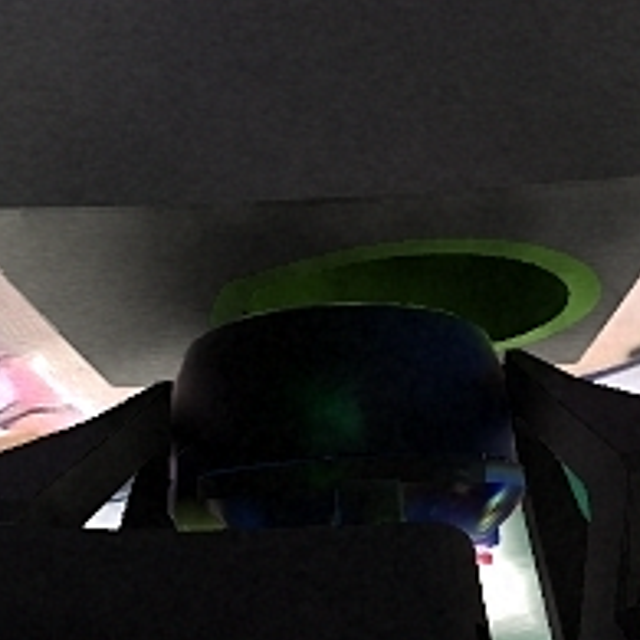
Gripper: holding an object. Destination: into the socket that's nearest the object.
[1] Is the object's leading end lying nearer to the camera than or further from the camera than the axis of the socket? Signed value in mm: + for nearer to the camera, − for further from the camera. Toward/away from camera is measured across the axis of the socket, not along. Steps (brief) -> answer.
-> Leading end at (337, 344), socket at (407, 315)
Gap along the axis ≈ 7.3 mm
Pushed straight in, it lands at (336, 307)
Its miss has a component of 12.1 px nearer to the camera
Scale that way ≈ 1.56 px/mm
Offset = 12.1 / 1.56 = 7.8 mm
Answer: 7.8
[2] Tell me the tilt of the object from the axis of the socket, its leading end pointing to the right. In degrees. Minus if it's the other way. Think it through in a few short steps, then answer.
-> Leading end at (337, 344)
30 mm back along its center line: (346, 500)
If it were straight, that would be at (346, 500)
The difference has a component of 0.2 px to the right
At about 5.61 px/mm, that's 0.2 / 5.61 = 0.0 mm
Its tail end leans asin(0.0 / 30) = 0° that way
Answer: 0
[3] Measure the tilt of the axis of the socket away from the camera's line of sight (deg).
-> 72
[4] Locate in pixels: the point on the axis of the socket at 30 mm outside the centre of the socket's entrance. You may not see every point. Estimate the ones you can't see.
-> (418, 462)
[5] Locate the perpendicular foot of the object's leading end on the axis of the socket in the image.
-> (409, 350)
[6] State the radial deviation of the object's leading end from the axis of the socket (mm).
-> 15.7
